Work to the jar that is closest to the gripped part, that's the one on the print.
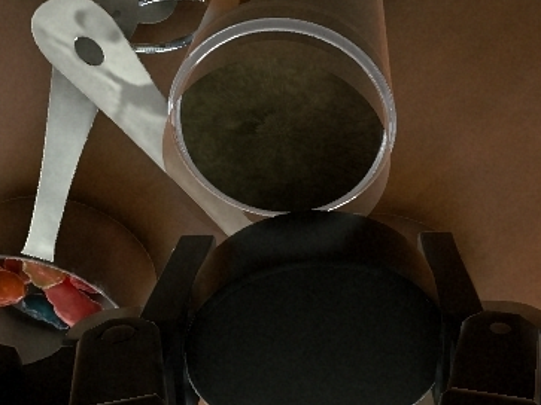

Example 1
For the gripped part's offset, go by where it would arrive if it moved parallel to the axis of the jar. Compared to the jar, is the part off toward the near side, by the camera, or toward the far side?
Toward the far side, 23.4 mm.

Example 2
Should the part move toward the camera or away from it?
toward

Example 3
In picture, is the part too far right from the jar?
Yes

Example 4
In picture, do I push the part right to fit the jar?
No

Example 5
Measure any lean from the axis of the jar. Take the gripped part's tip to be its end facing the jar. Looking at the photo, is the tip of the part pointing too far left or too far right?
It's pointing too far left.

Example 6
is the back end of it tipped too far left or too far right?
right

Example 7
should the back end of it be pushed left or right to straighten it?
left
